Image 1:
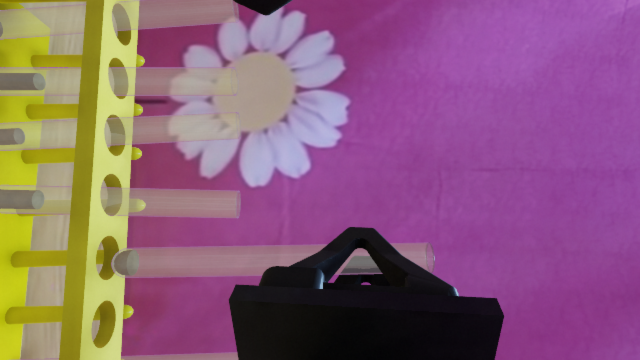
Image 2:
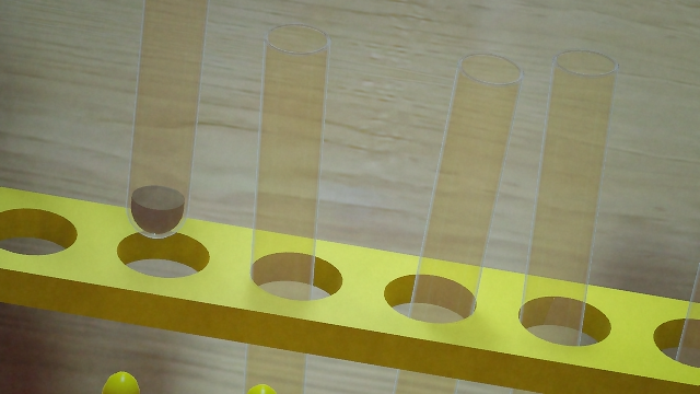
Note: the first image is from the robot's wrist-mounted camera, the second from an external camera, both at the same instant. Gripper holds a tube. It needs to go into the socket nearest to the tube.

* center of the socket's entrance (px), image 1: (108, 257)
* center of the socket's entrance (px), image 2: (163, 253)
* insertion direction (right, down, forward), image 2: [-0.12, 0.87, 0.48]
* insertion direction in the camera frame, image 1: [-1.00, 0.03, -0.02]
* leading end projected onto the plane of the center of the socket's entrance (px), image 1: (105, 263)
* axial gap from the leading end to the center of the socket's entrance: 4 mm
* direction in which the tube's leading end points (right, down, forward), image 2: [-0.11, 0.89, 0.45]
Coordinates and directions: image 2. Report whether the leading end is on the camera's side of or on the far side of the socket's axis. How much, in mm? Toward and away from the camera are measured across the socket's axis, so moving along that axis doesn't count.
far side, 2 mm
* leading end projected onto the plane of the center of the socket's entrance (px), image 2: (153, 248)
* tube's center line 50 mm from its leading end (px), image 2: (172, 43)
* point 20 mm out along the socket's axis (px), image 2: (170, 180)
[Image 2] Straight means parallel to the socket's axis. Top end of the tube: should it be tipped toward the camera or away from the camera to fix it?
toward
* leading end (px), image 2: (154, 234)
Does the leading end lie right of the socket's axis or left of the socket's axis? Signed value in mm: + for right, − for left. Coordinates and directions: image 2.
-2
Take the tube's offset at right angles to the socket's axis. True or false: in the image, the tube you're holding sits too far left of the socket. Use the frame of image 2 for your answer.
True
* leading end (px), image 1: (113, 263)
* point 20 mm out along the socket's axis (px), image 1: (147, 256)
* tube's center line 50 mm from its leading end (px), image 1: (211, 261)
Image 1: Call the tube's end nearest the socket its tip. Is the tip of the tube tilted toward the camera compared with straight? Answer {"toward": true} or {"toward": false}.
{"toward": false}
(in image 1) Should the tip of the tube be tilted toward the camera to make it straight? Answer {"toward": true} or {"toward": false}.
{"toward": true}
